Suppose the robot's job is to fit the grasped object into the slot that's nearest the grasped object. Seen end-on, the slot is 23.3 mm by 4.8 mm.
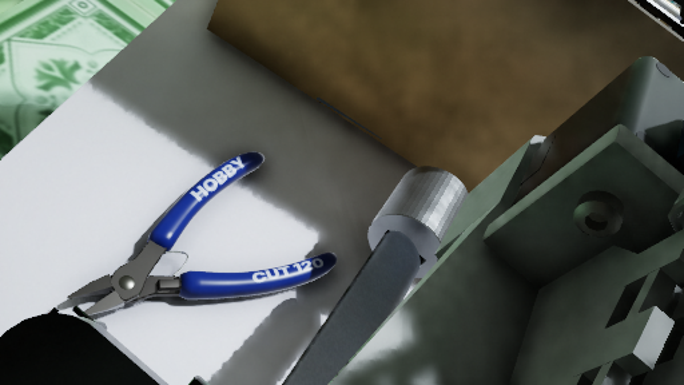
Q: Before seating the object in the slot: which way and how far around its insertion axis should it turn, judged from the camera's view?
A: counterclockwise 10°
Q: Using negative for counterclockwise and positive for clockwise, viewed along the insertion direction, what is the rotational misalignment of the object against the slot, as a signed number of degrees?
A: +10°
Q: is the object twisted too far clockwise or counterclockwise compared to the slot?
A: clockwise
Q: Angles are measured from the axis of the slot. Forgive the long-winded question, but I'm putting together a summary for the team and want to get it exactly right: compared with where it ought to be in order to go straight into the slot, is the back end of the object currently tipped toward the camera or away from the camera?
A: Toward
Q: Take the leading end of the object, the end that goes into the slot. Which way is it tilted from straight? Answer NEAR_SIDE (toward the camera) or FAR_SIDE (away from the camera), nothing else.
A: FAR_SIDE
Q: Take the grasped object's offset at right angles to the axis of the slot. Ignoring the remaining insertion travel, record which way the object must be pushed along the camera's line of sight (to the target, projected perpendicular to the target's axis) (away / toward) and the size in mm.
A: Away, 8.6 mm
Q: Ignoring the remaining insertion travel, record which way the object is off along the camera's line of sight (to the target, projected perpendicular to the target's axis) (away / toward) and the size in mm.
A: Toward, 8.6 mm
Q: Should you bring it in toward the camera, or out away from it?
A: Out away from it
